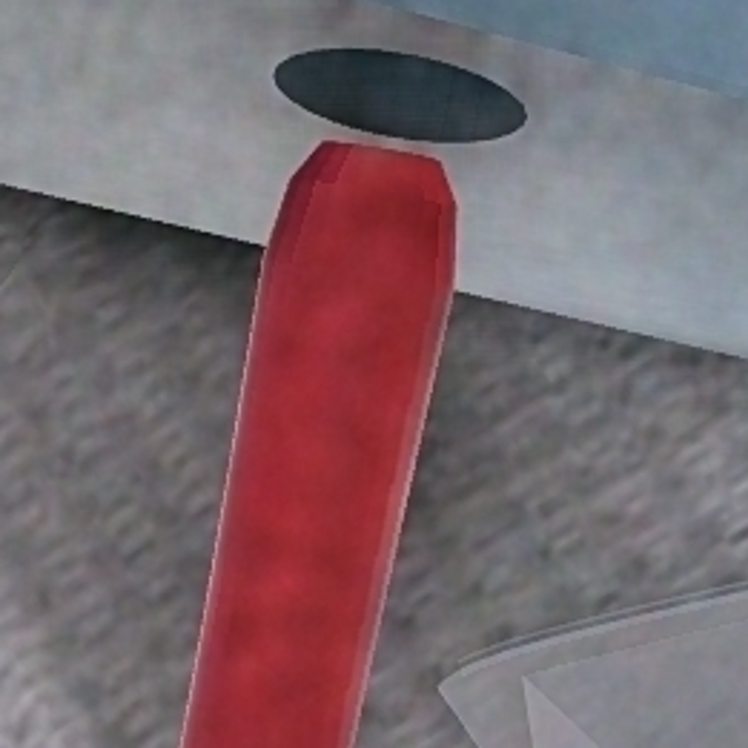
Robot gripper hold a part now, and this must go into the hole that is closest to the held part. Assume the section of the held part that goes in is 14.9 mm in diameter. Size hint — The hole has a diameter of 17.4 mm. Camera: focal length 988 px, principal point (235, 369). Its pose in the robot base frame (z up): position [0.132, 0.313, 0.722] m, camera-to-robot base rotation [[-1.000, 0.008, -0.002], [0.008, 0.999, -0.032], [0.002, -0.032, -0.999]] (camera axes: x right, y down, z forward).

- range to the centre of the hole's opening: 7.2 cm
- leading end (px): (382, 151)
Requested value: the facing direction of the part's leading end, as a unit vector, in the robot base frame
[-0.20, -0.96, 0.20]
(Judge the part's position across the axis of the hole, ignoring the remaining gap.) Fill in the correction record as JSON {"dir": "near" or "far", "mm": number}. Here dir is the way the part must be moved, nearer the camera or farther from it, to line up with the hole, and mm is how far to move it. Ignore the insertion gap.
{"dir": "near", "mm": 6}
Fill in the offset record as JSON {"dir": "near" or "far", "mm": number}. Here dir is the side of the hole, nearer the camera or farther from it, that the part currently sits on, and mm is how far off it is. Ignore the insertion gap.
{"dir": "far", "mm": 6}
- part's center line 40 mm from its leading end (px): (278, 639)
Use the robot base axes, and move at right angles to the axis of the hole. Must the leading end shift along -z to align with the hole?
no
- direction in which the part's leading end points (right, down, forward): [0.19, -0.97, -0.17]
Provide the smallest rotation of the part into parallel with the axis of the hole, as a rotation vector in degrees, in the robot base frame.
[11, -3, -1]
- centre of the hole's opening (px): (397, 100)
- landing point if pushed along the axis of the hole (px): (387, 127)
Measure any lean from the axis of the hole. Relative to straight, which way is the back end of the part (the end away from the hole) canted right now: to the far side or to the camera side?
Far side
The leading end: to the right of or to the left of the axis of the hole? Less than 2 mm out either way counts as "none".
none
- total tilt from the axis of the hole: 11.6 degrees
